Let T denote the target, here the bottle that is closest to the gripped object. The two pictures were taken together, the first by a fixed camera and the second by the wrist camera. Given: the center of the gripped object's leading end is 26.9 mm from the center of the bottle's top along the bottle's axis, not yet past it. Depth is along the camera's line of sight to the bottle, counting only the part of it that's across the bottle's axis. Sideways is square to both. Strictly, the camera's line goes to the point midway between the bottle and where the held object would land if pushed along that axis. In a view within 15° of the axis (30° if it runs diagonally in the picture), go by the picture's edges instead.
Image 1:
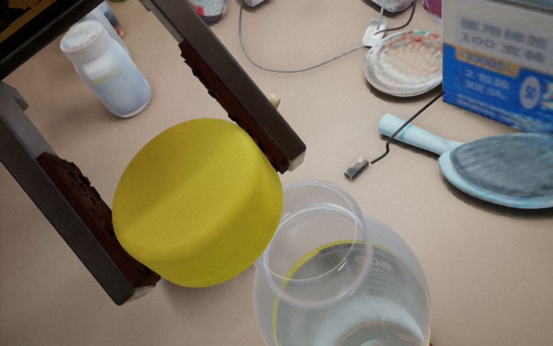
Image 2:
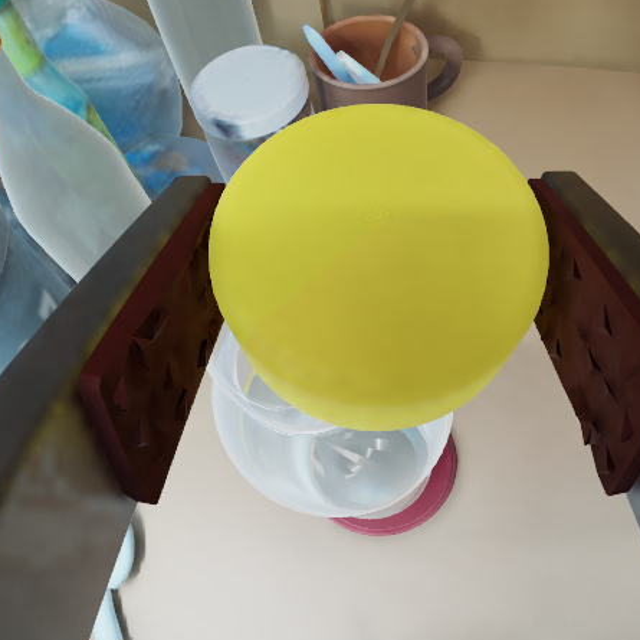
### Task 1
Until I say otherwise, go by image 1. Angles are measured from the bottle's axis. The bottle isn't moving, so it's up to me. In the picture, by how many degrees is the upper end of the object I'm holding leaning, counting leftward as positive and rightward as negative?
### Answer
5°

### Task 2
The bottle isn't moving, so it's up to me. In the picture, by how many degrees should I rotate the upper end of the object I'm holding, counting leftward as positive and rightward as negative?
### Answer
-5°
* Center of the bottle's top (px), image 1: (303, 229)
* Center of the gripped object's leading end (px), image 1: (212, 213)
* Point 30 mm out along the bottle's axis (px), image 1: (275, 177)
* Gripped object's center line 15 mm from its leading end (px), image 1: (182, 185)
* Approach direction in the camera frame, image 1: [0.29, 0.55, 0.79]
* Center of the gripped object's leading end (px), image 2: (377, 286)
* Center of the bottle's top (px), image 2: (290, 324)
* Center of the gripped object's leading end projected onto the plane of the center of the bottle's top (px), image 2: (385, 350)
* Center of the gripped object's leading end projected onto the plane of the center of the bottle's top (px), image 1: (247, 254)

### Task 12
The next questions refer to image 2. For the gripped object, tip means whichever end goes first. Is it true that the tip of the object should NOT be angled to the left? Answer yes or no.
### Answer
yes

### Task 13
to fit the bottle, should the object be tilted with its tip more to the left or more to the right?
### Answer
right

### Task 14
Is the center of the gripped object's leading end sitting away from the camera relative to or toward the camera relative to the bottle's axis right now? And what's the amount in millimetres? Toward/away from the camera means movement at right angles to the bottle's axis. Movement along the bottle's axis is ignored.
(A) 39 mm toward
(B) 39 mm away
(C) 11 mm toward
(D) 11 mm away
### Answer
C

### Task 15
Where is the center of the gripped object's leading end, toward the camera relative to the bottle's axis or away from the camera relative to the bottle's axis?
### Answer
Toward

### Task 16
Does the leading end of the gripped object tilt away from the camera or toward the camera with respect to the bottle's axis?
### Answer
Away

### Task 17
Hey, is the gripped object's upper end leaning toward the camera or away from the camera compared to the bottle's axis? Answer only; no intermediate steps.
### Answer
Toward
